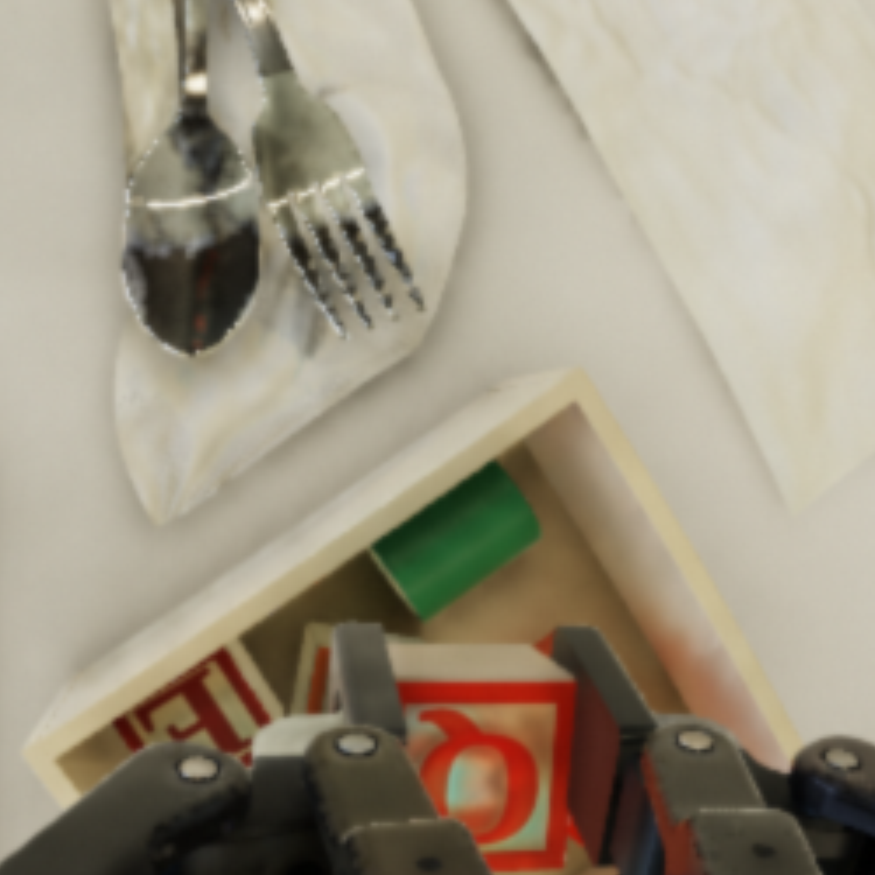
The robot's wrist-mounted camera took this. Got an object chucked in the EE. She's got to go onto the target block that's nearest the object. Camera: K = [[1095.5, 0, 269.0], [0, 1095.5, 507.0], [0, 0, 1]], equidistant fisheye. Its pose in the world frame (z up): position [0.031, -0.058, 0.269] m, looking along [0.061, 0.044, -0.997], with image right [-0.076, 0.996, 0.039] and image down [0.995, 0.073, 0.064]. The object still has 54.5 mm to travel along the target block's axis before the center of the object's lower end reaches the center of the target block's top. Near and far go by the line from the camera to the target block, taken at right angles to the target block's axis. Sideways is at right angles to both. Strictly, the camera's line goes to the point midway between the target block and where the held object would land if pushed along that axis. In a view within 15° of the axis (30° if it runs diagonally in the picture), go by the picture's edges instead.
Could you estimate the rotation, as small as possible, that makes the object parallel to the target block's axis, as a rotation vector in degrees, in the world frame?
[-1, 1, 0]
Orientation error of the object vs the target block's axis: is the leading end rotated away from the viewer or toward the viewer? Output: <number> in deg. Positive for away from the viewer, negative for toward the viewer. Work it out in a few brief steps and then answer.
Leading end at (442, 729)
20 mm back along its center line: (464, 761)
If it were straight, that would be at (467, 762)
The difference has a component of 2.3 px toward the viewer
At about 5.96 px/mm, that's 2.3 / 5.96 = 0.4 mm
Its back end leans asin(0.4 / 20) = 1° that way, so its leading end points away from the viewer
So: 1
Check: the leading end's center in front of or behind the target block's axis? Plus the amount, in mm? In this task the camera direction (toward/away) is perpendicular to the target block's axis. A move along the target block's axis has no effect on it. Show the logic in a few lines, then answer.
Leading end at (442, 729), target block at (370, 718)
Gap along the axis ≈ 54.5 mm
Pushed straight on, it lands at (395, 664)
Its miss has a component of 33.3 px toward the viewer
Scale that way ≈ 4.33 px/mm
Offset = 33.3 / 4.33 = 7.7 mm
So: In front, 7.7 mm
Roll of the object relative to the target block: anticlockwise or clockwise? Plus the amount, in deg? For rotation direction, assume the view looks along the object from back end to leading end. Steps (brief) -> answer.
Across its leading end, its midline runs from (356, 729) to (527, 728)
Matched to the target block, that would run from (357, 717) to (525, 740)
So it's rolled about 8° anticlockwise
So: Anticlockwise, 8°
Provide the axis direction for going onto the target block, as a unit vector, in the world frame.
[0.00, 0.00, -1.00]
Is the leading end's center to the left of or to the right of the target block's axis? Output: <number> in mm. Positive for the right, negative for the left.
10.8
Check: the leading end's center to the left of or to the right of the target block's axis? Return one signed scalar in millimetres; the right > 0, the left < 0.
10.8
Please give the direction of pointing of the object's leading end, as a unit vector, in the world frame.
[0.01, 0.02, -1.00]
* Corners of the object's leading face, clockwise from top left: (359, 641), (532, 642), (521, 810), (352, 813)
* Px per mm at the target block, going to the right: 4.5
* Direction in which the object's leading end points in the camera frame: [-0.02, -0.05, 1.00]
